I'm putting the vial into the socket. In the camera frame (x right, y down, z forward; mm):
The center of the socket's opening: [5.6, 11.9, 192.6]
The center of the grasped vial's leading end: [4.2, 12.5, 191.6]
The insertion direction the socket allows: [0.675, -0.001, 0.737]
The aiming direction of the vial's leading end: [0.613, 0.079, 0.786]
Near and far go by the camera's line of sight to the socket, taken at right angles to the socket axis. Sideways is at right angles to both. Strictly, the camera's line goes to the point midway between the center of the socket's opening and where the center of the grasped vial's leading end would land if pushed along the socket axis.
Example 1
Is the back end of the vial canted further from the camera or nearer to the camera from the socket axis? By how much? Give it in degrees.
5° nearer
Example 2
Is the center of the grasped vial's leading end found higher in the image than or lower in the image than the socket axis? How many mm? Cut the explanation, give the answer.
1 mm lower
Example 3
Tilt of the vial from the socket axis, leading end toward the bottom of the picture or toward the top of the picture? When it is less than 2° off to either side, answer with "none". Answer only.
Down
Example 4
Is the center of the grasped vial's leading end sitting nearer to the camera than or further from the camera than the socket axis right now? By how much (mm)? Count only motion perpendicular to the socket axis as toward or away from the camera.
0 mm
